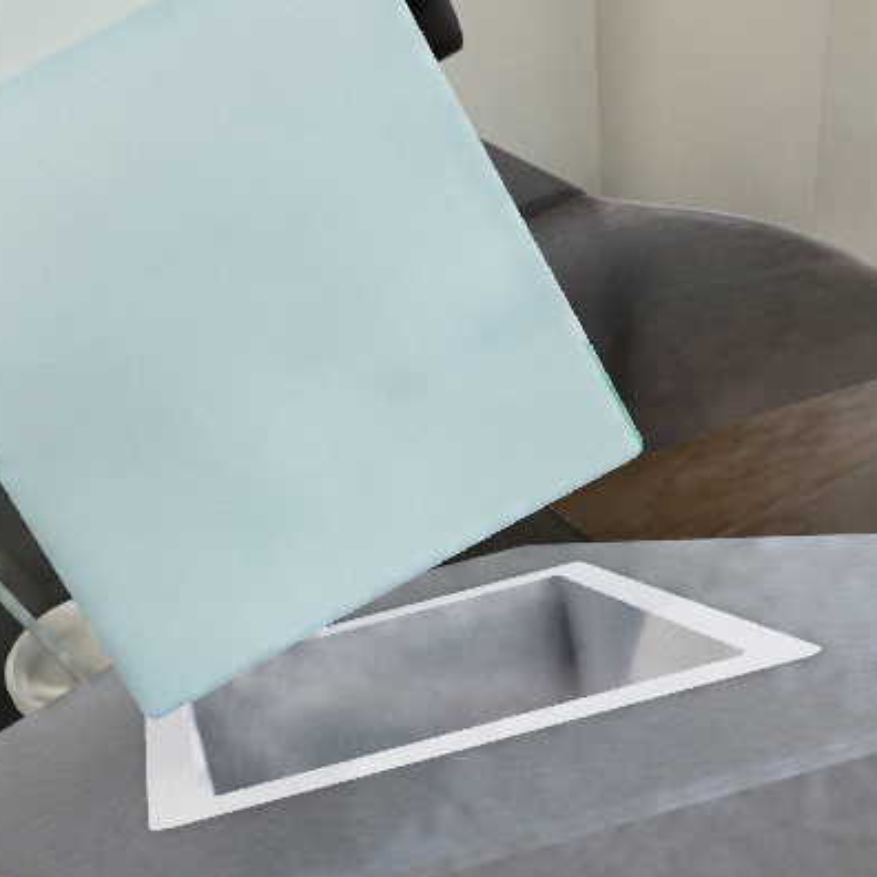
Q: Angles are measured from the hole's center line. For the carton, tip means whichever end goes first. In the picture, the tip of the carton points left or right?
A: right

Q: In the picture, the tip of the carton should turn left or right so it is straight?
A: left

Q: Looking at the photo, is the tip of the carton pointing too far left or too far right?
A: It's pointing too far right.

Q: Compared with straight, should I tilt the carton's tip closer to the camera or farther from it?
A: Farther from the camera.

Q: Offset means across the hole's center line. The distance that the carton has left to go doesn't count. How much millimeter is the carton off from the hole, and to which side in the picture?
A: 3.1 mm to the left

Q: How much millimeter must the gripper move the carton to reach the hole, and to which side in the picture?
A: 3.1 mm to the right
